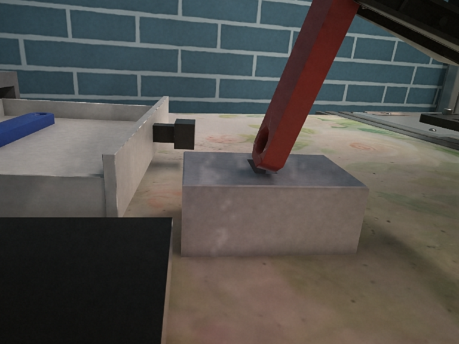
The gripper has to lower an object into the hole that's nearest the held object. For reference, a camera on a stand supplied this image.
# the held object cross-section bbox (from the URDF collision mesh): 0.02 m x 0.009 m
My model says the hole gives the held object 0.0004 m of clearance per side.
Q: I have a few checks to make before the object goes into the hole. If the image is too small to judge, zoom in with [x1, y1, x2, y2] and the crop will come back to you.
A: [120, 0, 360, 240]
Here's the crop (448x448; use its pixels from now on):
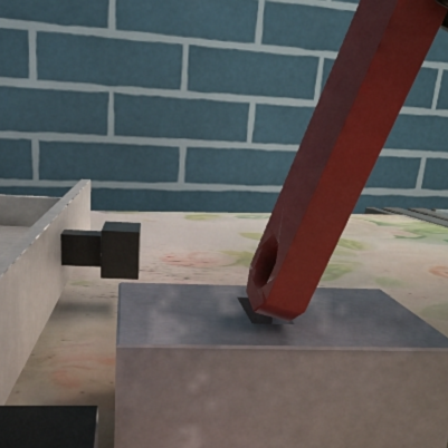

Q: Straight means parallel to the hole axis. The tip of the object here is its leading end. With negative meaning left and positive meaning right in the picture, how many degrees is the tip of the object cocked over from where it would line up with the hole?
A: -17°

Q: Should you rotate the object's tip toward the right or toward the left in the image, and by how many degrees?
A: Toward the right, 17°

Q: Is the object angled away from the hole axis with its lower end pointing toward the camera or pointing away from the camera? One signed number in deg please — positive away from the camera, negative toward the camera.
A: +5

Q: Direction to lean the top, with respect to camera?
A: Away from the camera.

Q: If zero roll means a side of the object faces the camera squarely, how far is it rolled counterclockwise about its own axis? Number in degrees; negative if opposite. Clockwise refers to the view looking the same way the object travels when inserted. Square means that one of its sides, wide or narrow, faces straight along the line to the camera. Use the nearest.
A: +21

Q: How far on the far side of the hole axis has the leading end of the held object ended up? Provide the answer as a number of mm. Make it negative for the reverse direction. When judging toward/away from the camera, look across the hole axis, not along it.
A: -8.5

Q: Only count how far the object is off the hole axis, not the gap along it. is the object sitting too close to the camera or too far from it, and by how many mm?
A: too close to the camera, 8.5 mm

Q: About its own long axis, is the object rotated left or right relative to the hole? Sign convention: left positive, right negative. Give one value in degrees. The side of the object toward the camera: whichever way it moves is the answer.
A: -1
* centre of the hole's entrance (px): (263, 309)
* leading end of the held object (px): (267, 306)
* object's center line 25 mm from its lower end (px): (312, 204)
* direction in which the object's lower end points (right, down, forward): [-0.34, 0.85, 0.41]
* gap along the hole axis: 3.4 mm
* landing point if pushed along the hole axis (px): (265, 321)
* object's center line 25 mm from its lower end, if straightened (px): (278, 195)
